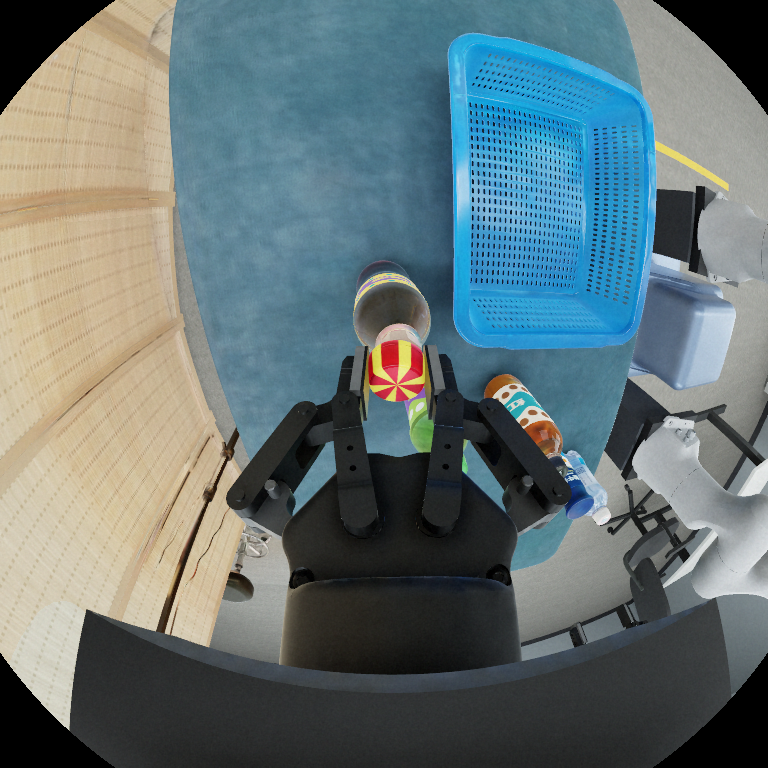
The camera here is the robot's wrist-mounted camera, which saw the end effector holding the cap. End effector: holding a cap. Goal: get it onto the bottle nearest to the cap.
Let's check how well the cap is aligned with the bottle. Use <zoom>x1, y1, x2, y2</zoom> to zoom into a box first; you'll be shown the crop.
<zoom>310, 320, 410, 420</zoom>
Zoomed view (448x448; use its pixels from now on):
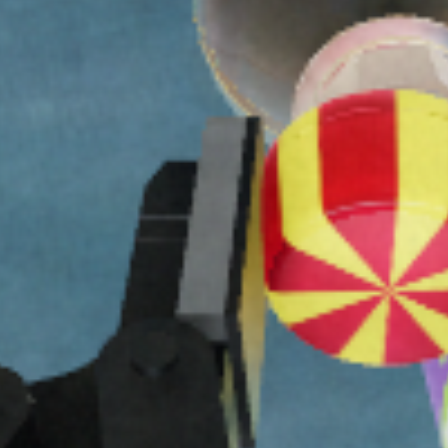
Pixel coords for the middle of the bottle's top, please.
[410, 171]
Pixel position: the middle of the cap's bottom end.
[387, 186]
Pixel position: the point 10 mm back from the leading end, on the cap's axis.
[388, 242]
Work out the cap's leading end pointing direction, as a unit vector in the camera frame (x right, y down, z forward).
[0.01, -0.73, 0.69]
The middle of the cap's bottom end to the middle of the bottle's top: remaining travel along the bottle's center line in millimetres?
9.3 mm
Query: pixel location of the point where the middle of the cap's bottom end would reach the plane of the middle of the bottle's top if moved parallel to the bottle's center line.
[381, 157]
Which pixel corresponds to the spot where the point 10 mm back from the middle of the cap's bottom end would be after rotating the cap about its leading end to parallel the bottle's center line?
[394, 221]
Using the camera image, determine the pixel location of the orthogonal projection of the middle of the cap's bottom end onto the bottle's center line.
[418, 201]
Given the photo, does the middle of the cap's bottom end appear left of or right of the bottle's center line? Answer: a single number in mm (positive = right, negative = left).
-3.4
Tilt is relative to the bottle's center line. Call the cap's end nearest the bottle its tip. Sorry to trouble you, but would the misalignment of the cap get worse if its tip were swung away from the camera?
No
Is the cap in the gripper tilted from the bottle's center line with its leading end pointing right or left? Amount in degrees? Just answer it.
7° right
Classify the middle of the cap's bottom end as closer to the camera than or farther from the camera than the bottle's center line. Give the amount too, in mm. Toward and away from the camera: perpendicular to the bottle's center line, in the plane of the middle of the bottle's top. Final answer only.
3.0 mm closer
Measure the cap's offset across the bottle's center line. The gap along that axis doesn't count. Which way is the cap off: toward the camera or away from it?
Toward the camera, 3.0 mm.
